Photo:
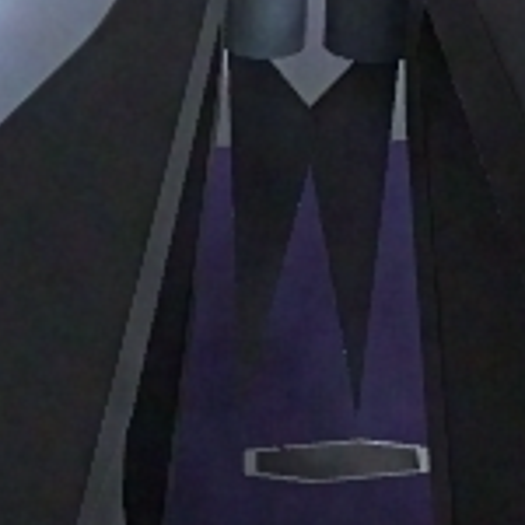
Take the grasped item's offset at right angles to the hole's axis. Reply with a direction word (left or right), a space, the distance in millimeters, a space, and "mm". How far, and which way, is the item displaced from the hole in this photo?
left 4.5 mm
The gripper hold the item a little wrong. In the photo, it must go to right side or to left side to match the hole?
Right side
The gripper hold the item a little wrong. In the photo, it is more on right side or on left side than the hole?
Left side
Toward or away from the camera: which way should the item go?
Toward the camera
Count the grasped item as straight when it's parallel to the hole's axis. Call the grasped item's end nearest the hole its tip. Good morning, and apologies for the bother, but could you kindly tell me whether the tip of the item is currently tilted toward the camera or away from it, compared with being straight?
Toward
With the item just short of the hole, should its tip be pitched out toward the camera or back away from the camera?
Back away from the camera
